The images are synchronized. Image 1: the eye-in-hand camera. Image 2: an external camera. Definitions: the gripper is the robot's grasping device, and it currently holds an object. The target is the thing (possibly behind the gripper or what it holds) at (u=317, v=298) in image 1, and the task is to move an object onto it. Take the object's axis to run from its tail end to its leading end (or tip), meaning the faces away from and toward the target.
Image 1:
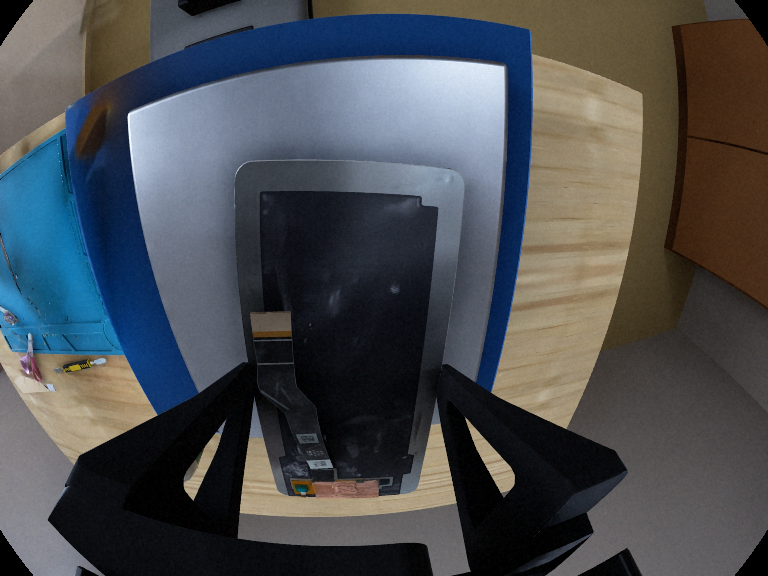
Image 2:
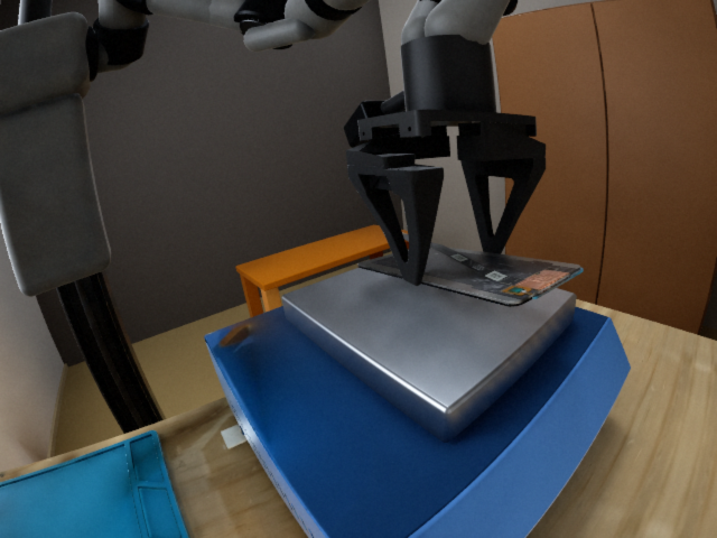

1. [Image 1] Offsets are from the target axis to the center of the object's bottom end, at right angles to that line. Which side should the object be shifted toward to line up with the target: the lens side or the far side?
the lens side

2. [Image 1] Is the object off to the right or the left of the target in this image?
The right

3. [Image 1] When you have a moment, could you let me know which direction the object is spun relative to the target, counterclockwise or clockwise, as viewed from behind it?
Clockwise

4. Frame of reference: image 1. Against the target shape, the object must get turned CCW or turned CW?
CCW

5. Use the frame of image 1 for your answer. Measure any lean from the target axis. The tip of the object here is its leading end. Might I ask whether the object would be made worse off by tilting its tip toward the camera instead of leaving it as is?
No
